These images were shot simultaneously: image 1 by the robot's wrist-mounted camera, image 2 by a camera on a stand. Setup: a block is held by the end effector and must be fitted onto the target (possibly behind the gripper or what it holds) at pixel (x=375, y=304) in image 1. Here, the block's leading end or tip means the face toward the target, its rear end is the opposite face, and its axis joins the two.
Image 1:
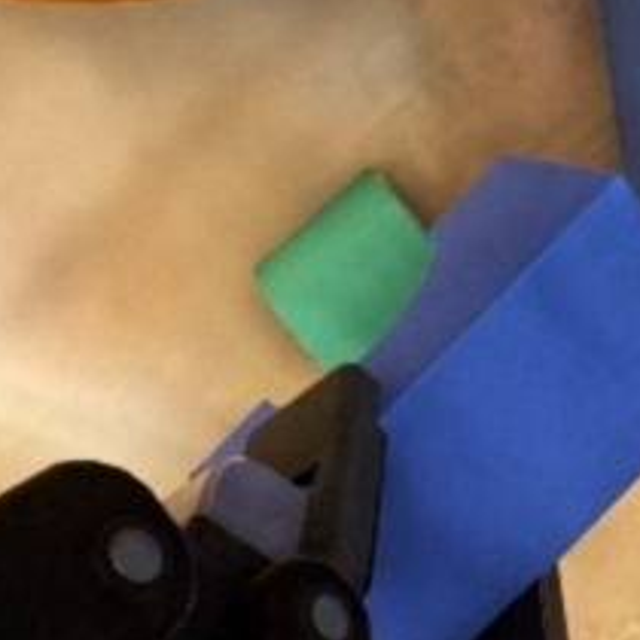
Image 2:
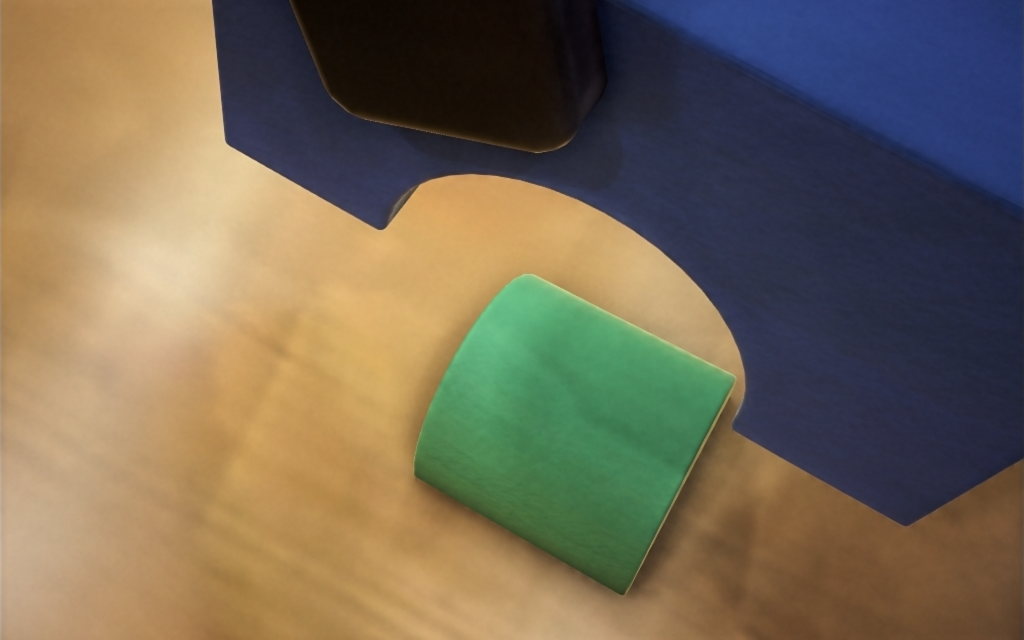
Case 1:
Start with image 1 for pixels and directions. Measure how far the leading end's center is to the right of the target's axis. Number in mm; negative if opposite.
1.1
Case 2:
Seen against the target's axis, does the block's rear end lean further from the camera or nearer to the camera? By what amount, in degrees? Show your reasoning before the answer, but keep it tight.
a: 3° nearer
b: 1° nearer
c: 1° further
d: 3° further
If it were straight, the block would be seen about 28° from end-on
It's seen about 25° from end-on
Its rear end leans 28 - 25 = 3° nearer to the camera, so its leading end points further from the camera
Answer: a
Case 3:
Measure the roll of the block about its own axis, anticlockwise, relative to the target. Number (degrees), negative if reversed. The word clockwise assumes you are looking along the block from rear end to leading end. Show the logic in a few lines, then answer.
Across its leading end, its midline runs from x=268, y=536 to x=566, y=230
Matched to the target, that would run from x=263, y=533 to x=569, y=235
So it's rolled about 2° anticlockwise
Answer: 2
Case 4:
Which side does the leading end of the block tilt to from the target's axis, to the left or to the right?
left
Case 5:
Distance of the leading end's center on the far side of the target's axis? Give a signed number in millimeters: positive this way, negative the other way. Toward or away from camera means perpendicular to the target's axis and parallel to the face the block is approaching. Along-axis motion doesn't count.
1.5
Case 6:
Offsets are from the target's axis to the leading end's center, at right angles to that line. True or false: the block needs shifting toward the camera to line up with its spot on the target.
True
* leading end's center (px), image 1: x=417, y=383
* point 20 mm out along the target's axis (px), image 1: x=391, y=340
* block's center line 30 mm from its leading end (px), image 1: x=478, y=450
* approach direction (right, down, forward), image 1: [-0.25, -0.46, 0.85]
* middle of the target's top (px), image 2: x=591, y=369
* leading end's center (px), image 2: x=628, y=204
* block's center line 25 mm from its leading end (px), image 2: x=715, y=28
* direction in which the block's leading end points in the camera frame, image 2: [-0.19, 0.49, 0.85]
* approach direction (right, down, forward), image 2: [-0.05, 0.54, 0.84]
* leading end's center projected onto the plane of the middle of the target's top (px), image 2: x=589, y=380
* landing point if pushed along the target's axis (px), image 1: x=383, y=308
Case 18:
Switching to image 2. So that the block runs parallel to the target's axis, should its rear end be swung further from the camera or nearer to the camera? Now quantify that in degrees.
further, 1°
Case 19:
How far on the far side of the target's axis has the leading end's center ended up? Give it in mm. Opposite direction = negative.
-1.9
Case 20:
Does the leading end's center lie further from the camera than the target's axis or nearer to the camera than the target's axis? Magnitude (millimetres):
nearer, 1.9 mm
